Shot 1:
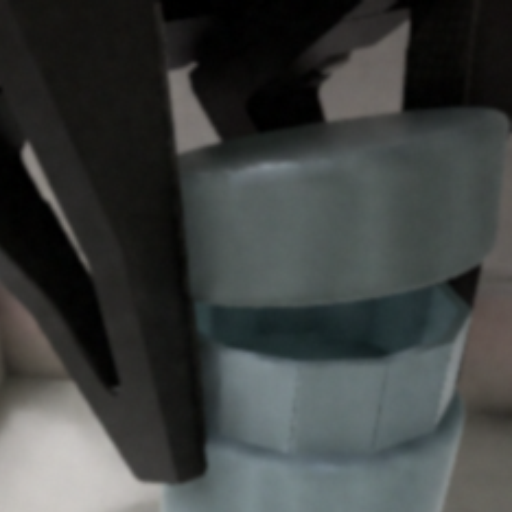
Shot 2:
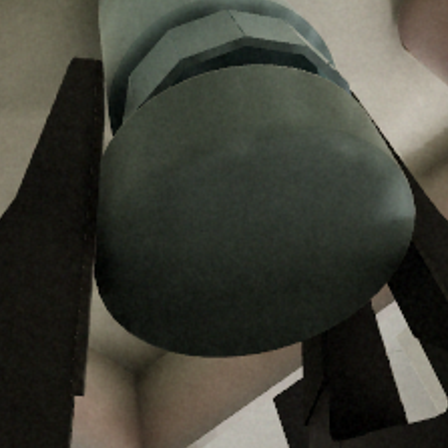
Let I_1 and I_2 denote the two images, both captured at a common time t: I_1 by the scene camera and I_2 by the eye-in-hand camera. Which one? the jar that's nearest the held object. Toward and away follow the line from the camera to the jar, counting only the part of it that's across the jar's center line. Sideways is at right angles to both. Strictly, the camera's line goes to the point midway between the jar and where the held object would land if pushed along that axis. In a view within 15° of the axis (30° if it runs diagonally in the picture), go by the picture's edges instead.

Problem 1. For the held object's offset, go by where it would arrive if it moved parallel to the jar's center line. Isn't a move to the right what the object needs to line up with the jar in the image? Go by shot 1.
Yes
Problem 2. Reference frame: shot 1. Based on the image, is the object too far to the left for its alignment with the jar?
Yes
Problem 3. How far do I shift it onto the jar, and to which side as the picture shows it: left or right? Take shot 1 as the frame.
1.3 mm to the right
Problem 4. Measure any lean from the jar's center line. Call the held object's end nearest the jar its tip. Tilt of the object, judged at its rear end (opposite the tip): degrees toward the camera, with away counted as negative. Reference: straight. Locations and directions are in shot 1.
-6°
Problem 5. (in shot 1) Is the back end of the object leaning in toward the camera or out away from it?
away
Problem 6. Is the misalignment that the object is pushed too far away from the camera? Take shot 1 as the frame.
Yes
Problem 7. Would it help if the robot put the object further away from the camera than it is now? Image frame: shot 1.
No
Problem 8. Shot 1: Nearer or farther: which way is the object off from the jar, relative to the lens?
Farther
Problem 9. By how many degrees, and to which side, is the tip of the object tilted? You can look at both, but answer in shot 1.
6° to the right
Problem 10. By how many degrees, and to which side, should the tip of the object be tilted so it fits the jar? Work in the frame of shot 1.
6° to the left
